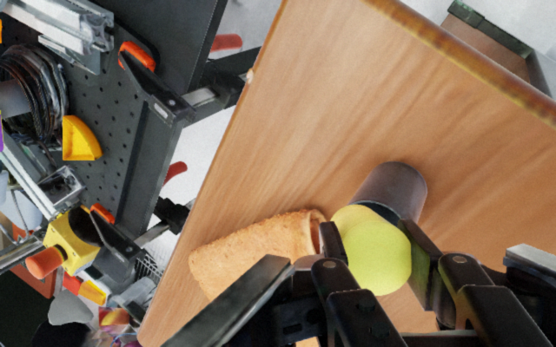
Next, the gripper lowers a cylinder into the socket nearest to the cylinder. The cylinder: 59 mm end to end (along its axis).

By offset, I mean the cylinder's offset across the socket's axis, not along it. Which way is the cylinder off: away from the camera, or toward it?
toward
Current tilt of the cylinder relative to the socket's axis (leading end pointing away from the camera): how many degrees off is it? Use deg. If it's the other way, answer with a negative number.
32
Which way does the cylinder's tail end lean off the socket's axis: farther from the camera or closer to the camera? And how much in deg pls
32° closer
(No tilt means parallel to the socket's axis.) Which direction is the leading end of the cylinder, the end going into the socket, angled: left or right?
left
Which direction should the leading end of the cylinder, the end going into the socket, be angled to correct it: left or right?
right
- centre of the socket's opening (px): (372, 233)
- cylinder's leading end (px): (355, 231)
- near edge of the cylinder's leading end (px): (364, 206)
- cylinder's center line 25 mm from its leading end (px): (362, 240)
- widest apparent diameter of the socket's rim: 72 px
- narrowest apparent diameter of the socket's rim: 55 px
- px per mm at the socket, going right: 1.7
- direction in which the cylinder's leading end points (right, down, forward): [0.07, -0.03, 1.00]
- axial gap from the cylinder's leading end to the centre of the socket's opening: 18.5 mm
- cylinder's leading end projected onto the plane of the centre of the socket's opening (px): (365, 214)
